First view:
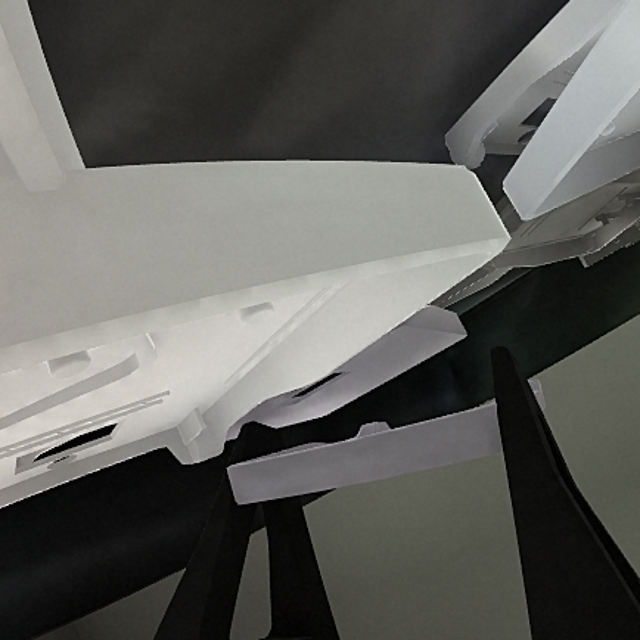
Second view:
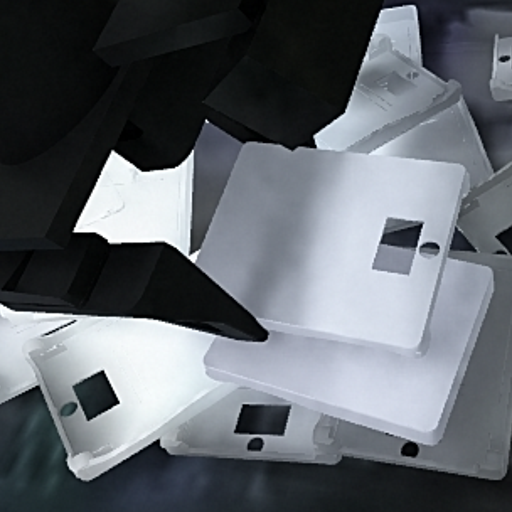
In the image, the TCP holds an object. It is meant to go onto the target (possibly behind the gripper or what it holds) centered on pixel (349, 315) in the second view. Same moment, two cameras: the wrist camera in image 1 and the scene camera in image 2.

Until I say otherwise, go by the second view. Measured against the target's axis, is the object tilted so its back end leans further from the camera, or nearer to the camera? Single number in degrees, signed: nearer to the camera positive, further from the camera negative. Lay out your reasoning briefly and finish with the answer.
If it were straight, the object would be seen about 41° from end-on
It's seen about 32° from end-on
Its back end leans 41 - 32 = 9° nearer to the camera, so its leading end points further from the camera
Answer: 9
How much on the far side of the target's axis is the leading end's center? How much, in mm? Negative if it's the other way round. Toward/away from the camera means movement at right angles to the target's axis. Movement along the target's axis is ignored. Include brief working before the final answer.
The second view: leading end at [330, 246], target at [349, 315]
The first view: leading end at [408, 416], target at [351, 384]
Let g be the gap along the axis, d the offset away from the second view's camera, and s the offset to the right in the second view
s ≈ 0.7 mm
In the second view it looks 24.6 mm out along the axis: 0.59 g + 0.81 d = 24.6
In the first view it looks 15.5 mm out along the axis: 0.99 g - 0.11 d + 0.07 s = 15.5
Solving: g = 17.6 mm, d = 17.6 mm
Answer: 17.6
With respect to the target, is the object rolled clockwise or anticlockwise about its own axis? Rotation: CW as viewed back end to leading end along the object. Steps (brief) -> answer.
Across its leading end, its midline runs from [301, 336] to [357, 165]
Matched to the target, that would run from [295, 335] to [362, 166]
So it's rolled about 3° anticlockwise
Answer: anticlockwise
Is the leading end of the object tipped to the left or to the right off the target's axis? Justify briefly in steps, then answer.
Leading end at [330, 246]
10 mm back along its center line: [322, 233]
If it were straight, that would be at [325, 228]
The difference has a component of 4.3 px to the left
At about 2.94 px/mm, that's 4.3 / 2.94 = 1.5 mm
Its back end leans asin(1.5 / 10) = 9° that way, so its leading end points to the right
Answer: right
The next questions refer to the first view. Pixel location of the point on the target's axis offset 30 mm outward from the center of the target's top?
[396, 470]
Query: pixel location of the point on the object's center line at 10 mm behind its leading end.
[417, 450]
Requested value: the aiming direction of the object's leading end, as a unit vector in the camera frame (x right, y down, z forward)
[-0.26, -0.96, 0.12]
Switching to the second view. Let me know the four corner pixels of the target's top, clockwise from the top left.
[281, 220], [497, 266], [436, 436], [196, 365]
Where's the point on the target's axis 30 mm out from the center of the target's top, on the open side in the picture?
[333, 262]
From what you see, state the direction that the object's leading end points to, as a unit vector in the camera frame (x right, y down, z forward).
[0.24, 0.48, 0.84]
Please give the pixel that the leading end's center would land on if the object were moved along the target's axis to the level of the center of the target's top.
[339, 276]
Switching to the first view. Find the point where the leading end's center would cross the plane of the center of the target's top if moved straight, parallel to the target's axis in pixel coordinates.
[379, 362]
